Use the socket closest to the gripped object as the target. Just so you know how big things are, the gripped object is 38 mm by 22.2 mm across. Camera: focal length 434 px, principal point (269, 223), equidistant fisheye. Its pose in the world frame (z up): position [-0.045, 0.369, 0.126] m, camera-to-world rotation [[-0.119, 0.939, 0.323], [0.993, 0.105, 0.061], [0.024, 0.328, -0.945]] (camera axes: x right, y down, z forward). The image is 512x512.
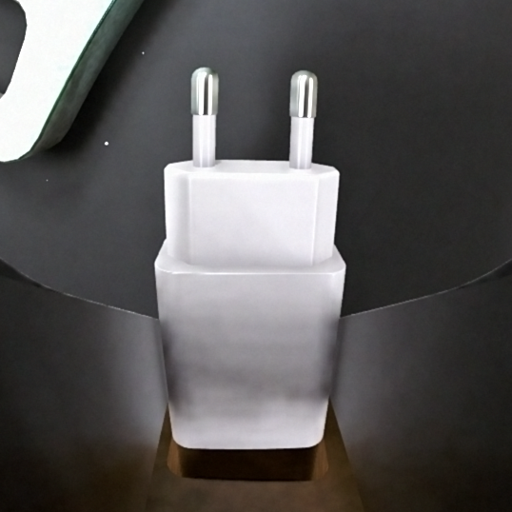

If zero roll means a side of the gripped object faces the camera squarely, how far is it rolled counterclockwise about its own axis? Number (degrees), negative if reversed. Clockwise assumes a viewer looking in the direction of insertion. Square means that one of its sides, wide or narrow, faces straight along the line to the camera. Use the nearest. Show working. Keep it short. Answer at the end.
Across its leading end, its midline runs from (175, 417) to (319, 416)
Square to the camera, that would run from (175, 415) to (319, 418)
So it's rolled about 2° counterclockwise
Answer: 2
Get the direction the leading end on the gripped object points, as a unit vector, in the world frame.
[1.00, 0.08, 0.01]
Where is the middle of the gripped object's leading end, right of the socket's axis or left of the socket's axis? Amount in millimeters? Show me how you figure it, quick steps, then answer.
Leading end at (247, 418), socket at (248, 445)
Gap along the axis ≈ 3.5 mm
Pushed straight in, it lands at (247, 427)
Its miss has a component of 1.4 px left
Scale that way ≈ 3.85 px/mm
Offset = 1.4 / 3.85 = 0.4 mm
Answer: 0.4 mm left
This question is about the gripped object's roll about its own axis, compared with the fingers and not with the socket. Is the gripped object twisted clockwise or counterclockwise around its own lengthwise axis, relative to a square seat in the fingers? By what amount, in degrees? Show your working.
Across its leading end, its midline runs from (175, 417) to (319, 416)
Square in the fingers, that would run from (175, 417) to (319, 416)
So it's rolled about 0°
Answer: 0°
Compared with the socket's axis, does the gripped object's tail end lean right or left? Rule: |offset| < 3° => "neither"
neither
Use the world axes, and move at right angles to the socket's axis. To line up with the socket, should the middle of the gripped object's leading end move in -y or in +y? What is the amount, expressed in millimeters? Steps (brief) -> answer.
Move right ≈ 0.4 mm, along [-0.07, 1.00, 0.01]
Move away from the camera ≈ -6.4 mm, along [0.00, 0.01, -1.00]
y: 0.4 × 1.0 + -6.4 × 0.01 = 0.3 mm
Answer: 0.3 mm +y
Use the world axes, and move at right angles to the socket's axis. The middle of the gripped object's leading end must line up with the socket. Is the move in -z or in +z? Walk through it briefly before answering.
Move right ≈ 0.4 mm, along [-0.07, 1.00, 0.01]
Move away from the camera ≈ -6.4 mm, along [0.00, 0.01, -1.00]
z: 0.4 × 0.01 + -6.4 × -1.0 = 6.4 mm
Answer: +z
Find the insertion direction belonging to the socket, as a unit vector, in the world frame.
[1.00, 0.07, 0.00]
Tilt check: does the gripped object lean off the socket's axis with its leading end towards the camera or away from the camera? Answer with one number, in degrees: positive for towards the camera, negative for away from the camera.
1
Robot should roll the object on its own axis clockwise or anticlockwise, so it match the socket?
clockwise
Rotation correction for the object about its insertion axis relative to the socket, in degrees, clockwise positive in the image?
+2
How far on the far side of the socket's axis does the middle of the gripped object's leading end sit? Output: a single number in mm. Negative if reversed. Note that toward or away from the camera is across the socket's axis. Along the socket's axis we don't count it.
6.4
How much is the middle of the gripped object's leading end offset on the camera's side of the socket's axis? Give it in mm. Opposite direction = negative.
-6.4
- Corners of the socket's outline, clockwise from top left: (177, 410), (319, 414), (330, 480), (164, 476)
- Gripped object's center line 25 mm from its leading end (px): (248, 341)
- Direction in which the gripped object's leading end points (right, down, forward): [-0.04, 0.95, 0.31]
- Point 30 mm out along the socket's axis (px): (251, 353)
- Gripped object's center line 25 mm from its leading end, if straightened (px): (250, 342)
